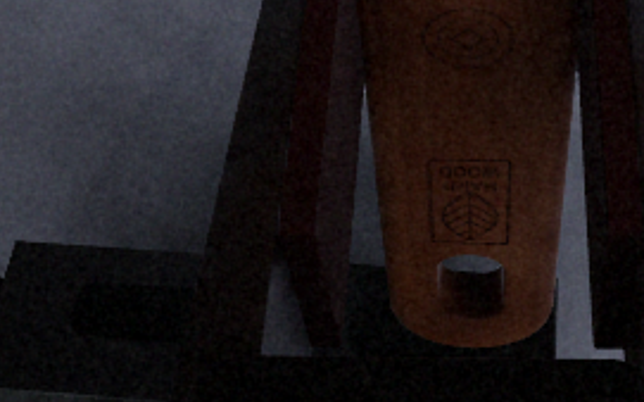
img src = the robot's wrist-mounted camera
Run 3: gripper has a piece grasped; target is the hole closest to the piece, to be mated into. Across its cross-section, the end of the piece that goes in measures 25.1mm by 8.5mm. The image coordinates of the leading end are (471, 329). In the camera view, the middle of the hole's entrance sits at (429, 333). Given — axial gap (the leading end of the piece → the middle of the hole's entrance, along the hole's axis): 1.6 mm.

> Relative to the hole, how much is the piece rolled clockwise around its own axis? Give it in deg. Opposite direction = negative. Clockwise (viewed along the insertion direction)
-3

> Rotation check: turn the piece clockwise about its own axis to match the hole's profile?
yes

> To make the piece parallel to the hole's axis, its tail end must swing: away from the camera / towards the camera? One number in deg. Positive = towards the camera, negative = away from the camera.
4

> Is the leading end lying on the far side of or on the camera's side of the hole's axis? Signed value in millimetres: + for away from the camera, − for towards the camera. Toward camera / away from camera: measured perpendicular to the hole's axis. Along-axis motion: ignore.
-0.4
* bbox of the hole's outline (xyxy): [345, 299, 511, 367]
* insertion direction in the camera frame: [0.04, 0.59, 0.81]
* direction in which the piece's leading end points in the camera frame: [0.03, 0.65, 0.76]
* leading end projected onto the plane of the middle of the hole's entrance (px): (471, 333)
